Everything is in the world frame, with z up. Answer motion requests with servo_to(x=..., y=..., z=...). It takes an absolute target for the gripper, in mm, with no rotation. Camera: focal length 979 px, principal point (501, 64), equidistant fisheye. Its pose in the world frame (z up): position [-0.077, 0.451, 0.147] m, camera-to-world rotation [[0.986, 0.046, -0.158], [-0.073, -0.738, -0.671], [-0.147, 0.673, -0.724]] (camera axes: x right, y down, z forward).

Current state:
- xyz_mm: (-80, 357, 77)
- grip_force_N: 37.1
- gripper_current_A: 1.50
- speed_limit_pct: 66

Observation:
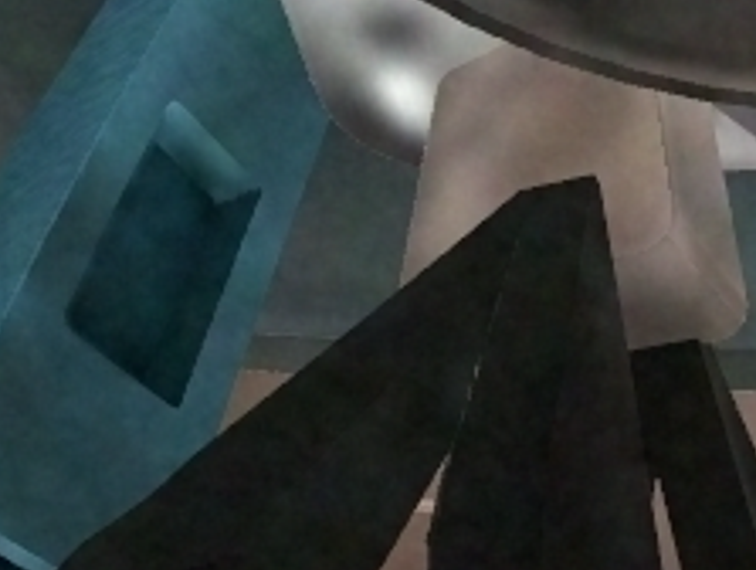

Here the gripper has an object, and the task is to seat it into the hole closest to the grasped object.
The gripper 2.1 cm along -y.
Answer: servo_to(x=-80, y=336, z=77)

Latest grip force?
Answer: 37.1 N
